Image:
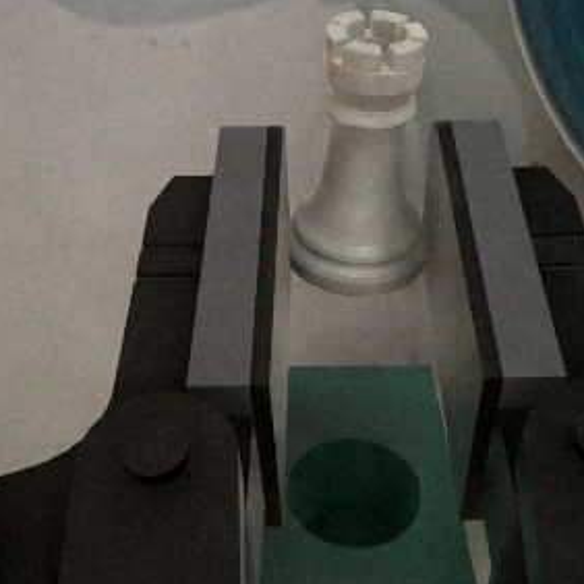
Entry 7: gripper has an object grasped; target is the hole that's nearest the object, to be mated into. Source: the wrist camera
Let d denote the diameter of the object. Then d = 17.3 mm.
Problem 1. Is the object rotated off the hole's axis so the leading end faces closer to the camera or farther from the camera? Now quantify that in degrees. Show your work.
If it were straight, the object would be seen about 53° from end-on
It's seen about 53° from end-on
Its tail end leans 53 - 53 = 0°
Answer: 0°
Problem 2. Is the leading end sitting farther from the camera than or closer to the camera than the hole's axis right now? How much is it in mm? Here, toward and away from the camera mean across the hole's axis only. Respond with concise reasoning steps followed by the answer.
Leading end at (354, 254), hole at (353, 490)
Gap along the axis ≈ 34.9 mm
Pushed straight in, it lands at (338, 448)
Its miss has a component of 40.4 px farther from the camera
Scale that way ≈ 5.52 px/mm
Offset = 40.4 / 5.52 = 7.3 mm
Answer: 7.3 mm farther
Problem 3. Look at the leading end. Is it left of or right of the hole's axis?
left
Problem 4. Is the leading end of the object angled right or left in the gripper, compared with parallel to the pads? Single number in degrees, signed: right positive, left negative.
-4
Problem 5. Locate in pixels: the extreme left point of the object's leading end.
(283, 247)
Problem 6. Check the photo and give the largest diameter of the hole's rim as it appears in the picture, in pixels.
136
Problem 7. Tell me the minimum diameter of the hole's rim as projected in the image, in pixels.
108
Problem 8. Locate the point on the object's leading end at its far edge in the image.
(358, 213)
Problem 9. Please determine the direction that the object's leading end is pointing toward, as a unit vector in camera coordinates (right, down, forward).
[-0.06, 0.78, 0.63]
